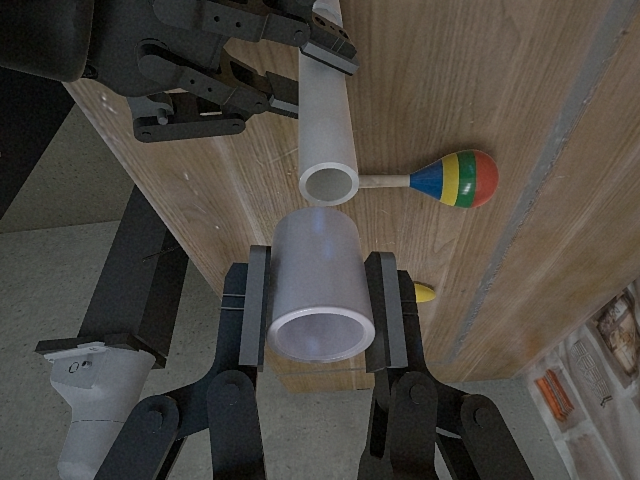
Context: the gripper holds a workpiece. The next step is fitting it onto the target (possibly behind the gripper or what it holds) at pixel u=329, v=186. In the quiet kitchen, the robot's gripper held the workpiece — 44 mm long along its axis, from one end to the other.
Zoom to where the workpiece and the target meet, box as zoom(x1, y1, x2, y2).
zoom(140, 110, 440, 410)
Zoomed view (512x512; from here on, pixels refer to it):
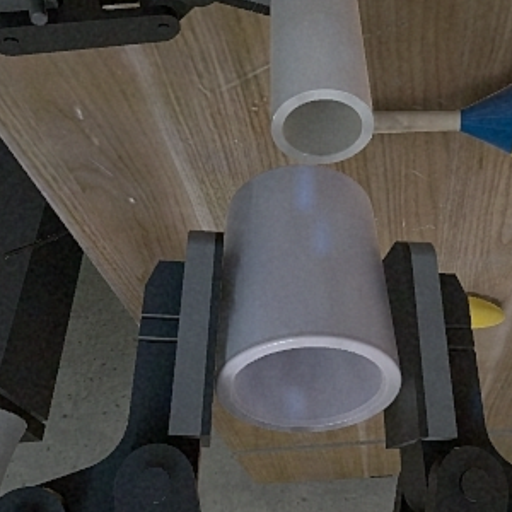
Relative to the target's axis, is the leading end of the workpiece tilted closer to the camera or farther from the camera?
farther
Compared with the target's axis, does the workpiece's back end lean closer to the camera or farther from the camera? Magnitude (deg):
closer, 8°
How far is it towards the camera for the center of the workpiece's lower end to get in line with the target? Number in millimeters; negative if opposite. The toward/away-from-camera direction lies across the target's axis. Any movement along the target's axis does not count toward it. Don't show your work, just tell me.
0.4
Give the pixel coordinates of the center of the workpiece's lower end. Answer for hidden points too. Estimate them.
(299, 219)
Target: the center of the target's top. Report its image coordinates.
(322, 129)
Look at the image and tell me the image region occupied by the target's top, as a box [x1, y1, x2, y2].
[271, 90, 374, 164]
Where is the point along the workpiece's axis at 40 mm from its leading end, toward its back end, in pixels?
(307, 372)
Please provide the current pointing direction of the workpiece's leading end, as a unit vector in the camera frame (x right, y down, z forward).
[-0.05, -0.71, 0.70]
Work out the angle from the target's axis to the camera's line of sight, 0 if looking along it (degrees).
45°
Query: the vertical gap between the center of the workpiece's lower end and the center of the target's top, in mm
28.0 mm
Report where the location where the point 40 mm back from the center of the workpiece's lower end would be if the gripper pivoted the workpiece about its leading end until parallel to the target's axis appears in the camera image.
(306, 385)
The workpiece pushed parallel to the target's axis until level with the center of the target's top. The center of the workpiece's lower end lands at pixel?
(296, 132)
